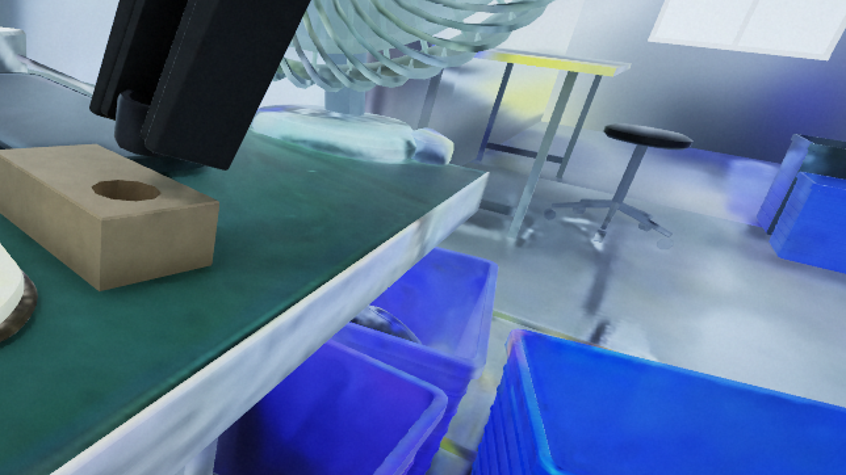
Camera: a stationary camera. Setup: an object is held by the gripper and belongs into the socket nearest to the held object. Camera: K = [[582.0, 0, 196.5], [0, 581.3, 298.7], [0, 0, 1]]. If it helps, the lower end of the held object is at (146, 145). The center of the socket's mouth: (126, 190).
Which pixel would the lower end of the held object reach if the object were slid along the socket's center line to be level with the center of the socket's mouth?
(143, 193)
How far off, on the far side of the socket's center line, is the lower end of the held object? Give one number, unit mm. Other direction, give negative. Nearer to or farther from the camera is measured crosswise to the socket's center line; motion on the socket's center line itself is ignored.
-1
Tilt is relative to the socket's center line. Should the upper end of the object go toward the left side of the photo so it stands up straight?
Yes
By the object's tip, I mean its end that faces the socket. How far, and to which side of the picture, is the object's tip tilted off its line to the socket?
4° to the left
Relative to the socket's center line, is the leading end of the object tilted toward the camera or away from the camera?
away
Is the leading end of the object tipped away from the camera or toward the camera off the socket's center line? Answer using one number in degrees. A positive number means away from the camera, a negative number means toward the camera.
6
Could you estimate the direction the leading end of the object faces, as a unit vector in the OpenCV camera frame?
[-0.17, 0.82, 0.54]
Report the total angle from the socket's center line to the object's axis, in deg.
7°
